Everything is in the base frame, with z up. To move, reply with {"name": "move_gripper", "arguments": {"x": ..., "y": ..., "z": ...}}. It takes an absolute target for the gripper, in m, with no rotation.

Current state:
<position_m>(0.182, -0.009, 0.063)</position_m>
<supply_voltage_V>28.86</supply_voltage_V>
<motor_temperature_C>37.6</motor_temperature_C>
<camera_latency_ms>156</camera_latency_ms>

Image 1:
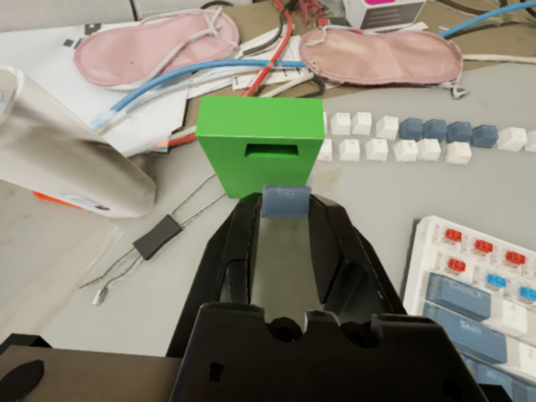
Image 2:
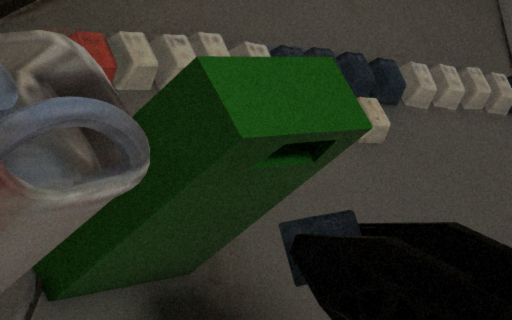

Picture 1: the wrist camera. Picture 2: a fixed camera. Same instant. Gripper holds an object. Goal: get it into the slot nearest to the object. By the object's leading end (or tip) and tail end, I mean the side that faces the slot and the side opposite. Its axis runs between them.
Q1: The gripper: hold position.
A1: {"name": "move_gripper", "arguments": {"x": 0.182, "y": -0.009, "z": 0.063}}
